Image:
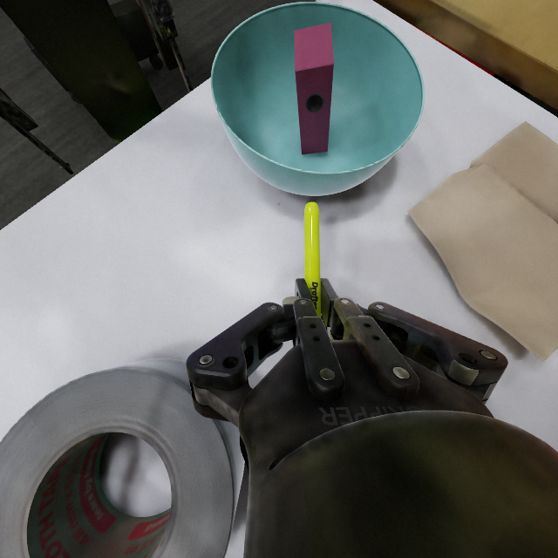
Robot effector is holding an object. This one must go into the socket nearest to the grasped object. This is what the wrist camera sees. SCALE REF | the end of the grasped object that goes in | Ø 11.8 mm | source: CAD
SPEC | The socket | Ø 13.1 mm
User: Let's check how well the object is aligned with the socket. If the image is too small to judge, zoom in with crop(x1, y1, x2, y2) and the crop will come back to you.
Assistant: crop(180, 50, 420, 290)
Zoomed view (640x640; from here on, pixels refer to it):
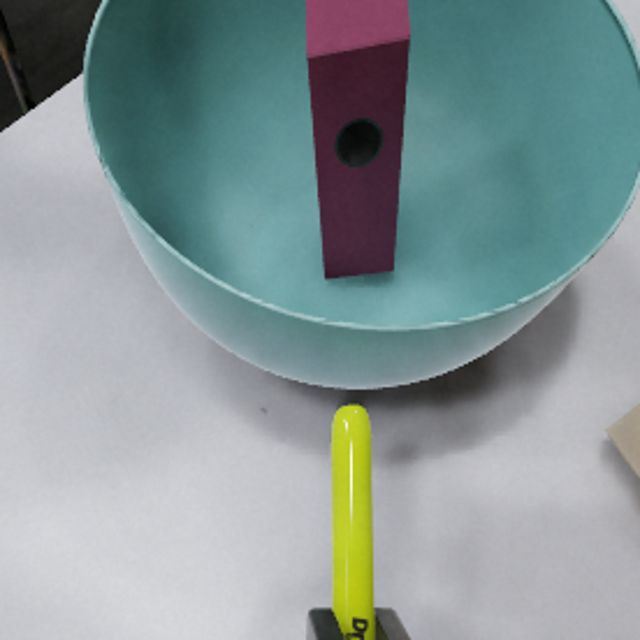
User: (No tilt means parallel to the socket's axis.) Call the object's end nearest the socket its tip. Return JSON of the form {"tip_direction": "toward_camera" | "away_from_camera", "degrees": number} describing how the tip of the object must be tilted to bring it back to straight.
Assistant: {"tip_direction": "away_from_camera", "degrees": 10}
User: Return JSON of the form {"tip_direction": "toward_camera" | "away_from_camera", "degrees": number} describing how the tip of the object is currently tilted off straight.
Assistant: {"tip_direction": "toward_camera", "degrees": 10}
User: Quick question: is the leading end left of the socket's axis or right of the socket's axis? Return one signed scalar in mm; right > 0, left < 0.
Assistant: -5.6
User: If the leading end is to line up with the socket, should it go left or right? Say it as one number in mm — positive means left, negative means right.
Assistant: -5.6
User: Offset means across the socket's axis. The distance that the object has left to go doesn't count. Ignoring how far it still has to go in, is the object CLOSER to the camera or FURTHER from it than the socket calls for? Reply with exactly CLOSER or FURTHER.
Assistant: FURTHER
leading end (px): [350, 409]
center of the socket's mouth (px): [358, 143]
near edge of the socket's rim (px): [358, 121]
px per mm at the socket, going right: 3.3
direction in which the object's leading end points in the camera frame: [-0.01, -1.00, 0.05]
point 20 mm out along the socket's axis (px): [361, 195]
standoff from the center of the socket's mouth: 87.2 mm
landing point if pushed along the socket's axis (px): [342, 170]
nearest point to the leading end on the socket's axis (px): [370, 391]
